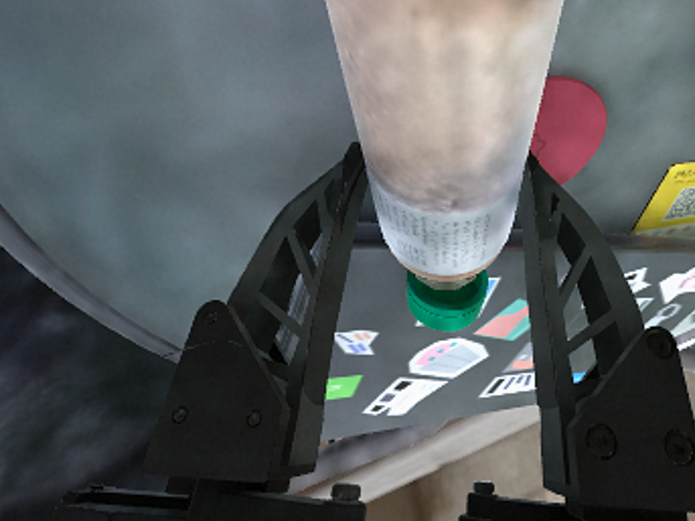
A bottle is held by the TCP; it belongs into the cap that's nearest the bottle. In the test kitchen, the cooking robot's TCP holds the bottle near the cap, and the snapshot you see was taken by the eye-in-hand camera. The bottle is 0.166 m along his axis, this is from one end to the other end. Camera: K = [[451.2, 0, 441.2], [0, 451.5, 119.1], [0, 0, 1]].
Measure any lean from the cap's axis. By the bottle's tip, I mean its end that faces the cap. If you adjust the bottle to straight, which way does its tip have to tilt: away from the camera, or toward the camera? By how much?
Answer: Toward the camera, 19.9 degrees
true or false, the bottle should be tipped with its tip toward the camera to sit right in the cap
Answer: true
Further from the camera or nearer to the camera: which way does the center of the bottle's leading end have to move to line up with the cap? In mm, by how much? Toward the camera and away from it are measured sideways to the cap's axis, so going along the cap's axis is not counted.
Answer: 5 mm further
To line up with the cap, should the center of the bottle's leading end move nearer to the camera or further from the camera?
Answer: Further
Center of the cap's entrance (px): (448, 274)
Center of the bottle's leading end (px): (445, 253)
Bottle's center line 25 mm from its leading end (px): (445, 227)
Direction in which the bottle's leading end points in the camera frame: [0.01, 0.65, 0.76]
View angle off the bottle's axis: 24.1°
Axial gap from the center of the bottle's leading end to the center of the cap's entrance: 20 mm
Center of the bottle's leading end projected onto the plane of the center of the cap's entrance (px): (441, 281)
